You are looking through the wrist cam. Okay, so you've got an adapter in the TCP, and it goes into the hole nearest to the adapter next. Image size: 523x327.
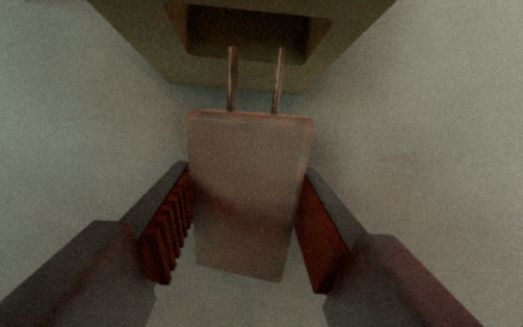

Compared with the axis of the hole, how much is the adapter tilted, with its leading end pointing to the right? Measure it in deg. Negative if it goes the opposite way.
-1
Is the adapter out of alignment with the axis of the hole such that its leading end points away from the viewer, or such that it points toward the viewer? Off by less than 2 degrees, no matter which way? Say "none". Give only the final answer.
toward
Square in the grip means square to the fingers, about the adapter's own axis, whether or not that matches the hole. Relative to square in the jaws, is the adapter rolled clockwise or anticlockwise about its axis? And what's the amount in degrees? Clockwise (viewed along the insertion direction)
12 degrees anticlockwise
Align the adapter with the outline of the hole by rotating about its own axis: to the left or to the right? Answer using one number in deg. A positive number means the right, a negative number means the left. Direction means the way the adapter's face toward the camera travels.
13
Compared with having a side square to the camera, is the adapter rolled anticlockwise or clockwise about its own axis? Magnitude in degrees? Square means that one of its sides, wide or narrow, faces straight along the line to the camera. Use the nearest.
10 degrees anticlockwise
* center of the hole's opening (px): [247, 41]
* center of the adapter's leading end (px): [257, 48]
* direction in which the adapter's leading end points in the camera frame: [0.06, -0.88, -0.47]
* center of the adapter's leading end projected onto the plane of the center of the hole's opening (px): [257, 41]
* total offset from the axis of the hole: 2.7 mm
